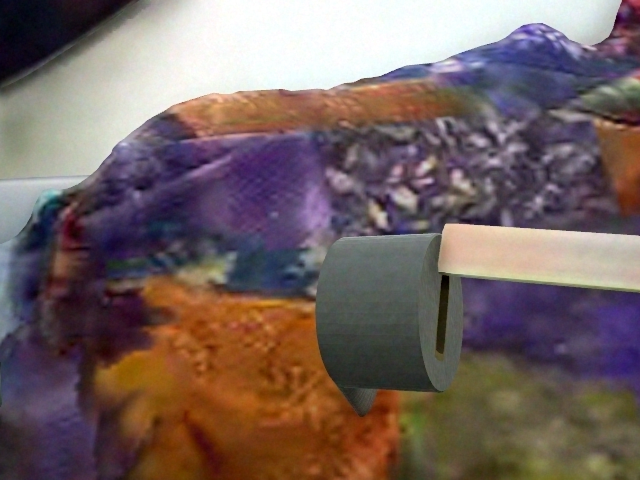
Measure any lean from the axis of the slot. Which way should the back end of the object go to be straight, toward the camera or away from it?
Toward the camera, by 9°.
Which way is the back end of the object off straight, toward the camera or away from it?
Away from the camera, by 9°.
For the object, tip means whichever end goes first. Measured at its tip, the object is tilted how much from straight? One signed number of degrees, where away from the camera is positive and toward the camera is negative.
-9°
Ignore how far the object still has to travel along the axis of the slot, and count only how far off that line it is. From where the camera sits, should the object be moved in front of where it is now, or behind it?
behind
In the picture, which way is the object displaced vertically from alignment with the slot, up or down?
Up
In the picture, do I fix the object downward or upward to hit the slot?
Fix it downward in the picture.
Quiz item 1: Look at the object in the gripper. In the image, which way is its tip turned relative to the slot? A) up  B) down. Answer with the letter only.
A
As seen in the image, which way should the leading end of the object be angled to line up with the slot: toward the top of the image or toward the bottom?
bottom
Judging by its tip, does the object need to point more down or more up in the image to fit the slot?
down
